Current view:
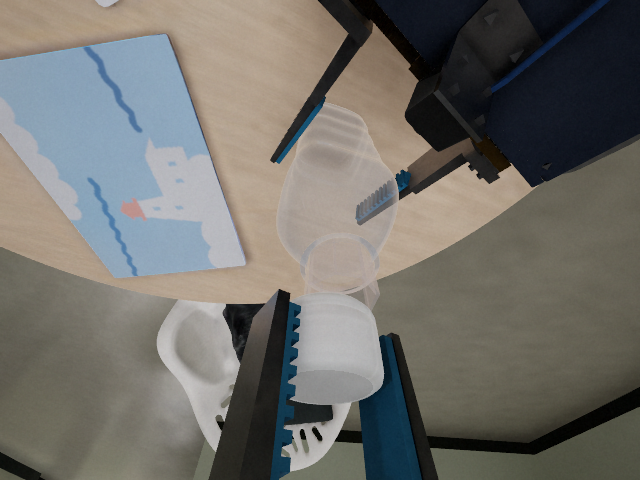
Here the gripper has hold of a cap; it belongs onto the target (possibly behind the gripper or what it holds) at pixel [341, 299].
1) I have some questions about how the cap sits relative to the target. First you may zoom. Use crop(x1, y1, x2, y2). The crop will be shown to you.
crop(230, 240, 400, 410)
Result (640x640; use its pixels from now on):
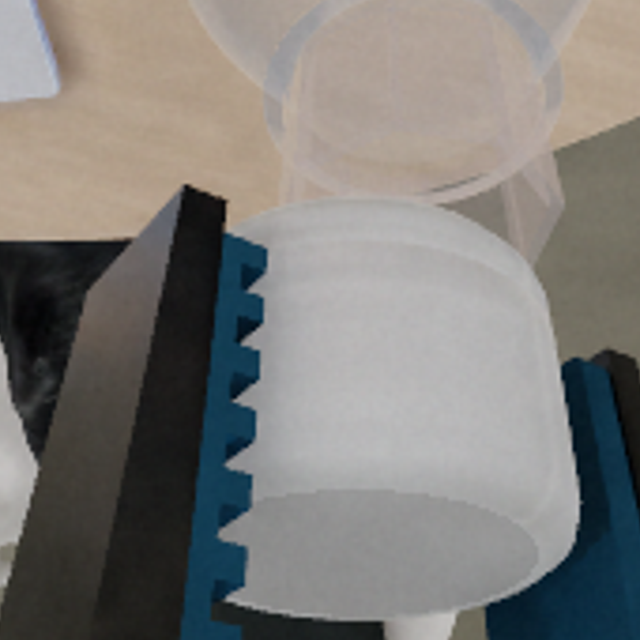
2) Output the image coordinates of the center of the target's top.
(418, 223)
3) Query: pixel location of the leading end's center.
(357, 293)
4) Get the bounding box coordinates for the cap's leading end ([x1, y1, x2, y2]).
[180, 185, 535, 377]
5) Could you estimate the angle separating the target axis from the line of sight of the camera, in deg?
50 deg
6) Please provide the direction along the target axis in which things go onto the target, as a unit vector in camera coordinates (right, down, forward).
[0.01, -0.60, 0.80]
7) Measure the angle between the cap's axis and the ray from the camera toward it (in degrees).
59 deg
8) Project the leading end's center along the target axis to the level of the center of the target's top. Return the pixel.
(356, 228)
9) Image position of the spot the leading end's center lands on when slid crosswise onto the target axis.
(423, 287)
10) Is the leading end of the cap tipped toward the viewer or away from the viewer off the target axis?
Toward
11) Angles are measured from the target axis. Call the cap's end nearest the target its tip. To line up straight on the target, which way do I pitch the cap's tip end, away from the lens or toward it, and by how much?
Away from the lens, 6°
